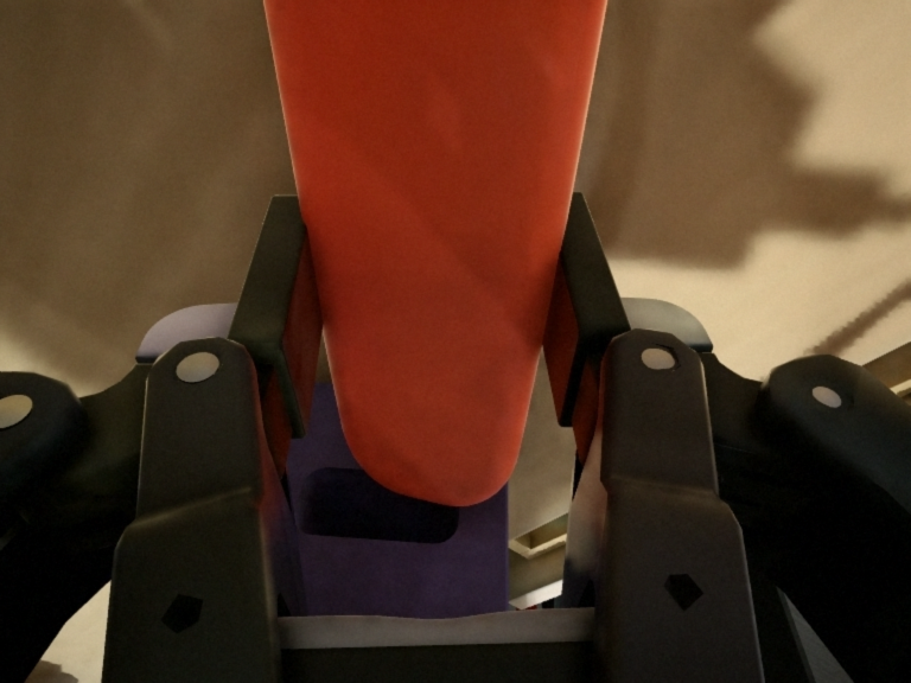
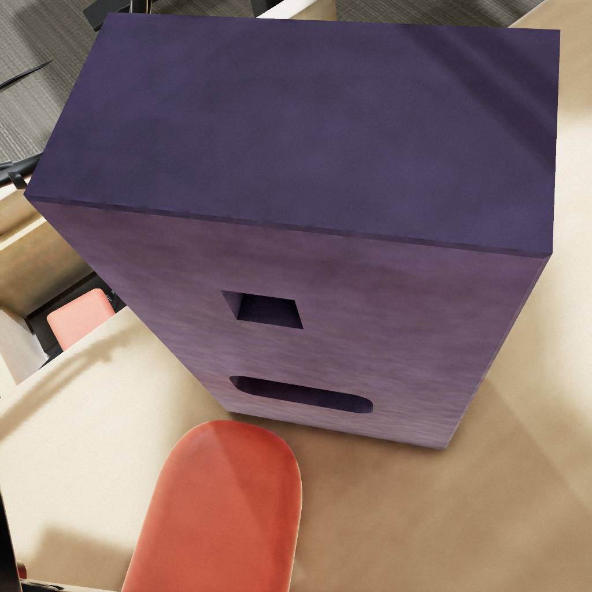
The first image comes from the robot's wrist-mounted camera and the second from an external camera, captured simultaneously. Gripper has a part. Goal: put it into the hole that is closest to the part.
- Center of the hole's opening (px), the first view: (378, 503)
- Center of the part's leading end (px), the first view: (434, 475)
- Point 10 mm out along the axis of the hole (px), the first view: (376, 480)
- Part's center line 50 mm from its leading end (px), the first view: (435, 319)
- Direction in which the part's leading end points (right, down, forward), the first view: [-0.03, 0.74, 0.67]
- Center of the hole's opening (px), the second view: (301, 395)
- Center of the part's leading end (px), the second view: (245, 427)
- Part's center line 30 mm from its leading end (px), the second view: (219, 537)
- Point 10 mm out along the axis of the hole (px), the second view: (293, 429)
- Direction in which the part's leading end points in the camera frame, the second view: [0.20, -0.89, 0.40]
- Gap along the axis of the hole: 12 mm
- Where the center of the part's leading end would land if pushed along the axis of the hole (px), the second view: (255, 388)
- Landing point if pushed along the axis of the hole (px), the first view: (434, 502)
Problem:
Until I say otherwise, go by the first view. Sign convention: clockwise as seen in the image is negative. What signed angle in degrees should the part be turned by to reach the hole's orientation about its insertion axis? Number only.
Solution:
11
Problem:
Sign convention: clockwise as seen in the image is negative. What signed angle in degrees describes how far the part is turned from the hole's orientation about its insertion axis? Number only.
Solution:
-11
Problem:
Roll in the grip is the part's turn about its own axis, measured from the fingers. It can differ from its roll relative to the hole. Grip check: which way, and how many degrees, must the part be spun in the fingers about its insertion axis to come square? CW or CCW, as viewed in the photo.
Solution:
CCW 17°
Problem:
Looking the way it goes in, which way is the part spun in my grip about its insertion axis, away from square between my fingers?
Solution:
Clockwise
